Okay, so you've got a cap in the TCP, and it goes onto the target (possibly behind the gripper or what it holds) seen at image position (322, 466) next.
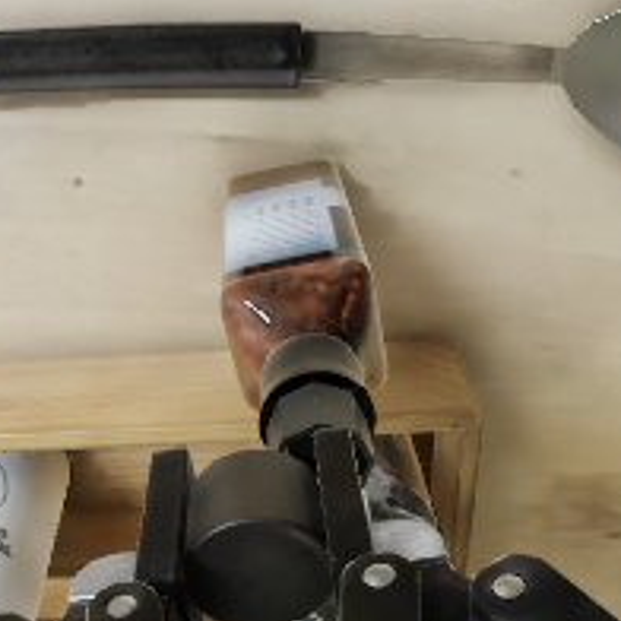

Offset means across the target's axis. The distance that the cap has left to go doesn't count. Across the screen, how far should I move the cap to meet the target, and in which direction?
13.4 mm to the right

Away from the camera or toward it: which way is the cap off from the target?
toward
